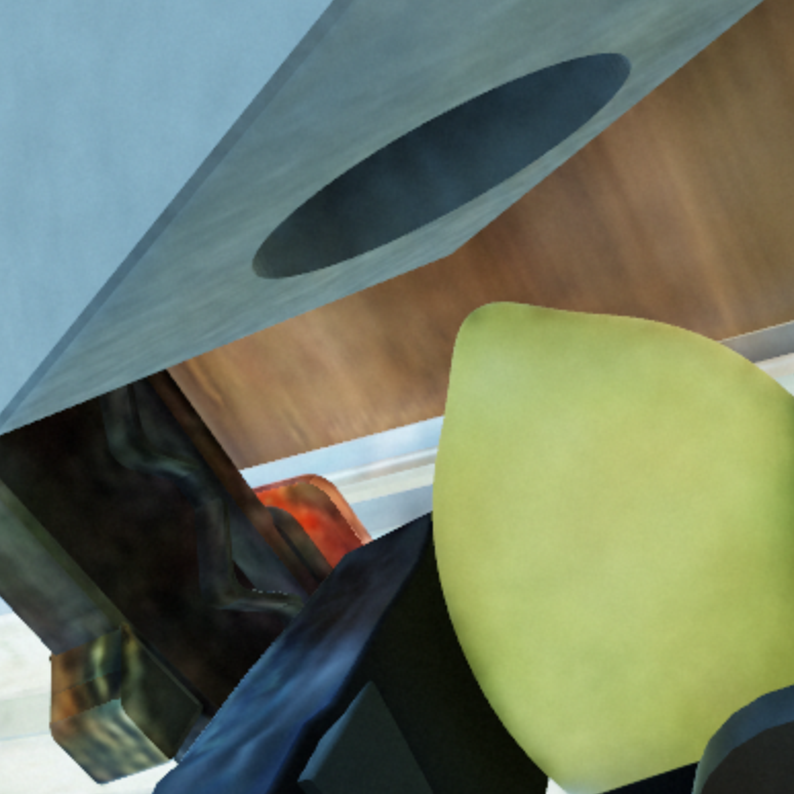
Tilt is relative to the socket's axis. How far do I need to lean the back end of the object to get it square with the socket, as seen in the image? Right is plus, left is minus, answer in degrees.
-7°
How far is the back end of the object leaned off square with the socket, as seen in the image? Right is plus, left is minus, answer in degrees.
7°
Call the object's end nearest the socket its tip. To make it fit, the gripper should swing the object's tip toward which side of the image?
Right
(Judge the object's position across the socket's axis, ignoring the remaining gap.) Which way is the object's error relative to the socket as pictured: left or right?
Left
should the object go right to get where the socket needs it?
yes
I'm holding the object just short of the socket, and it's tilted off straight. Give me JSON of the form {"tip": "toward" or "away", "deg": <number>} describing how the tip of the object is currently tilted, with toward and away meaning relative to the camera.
{"tip": "toward", "deg": 9}
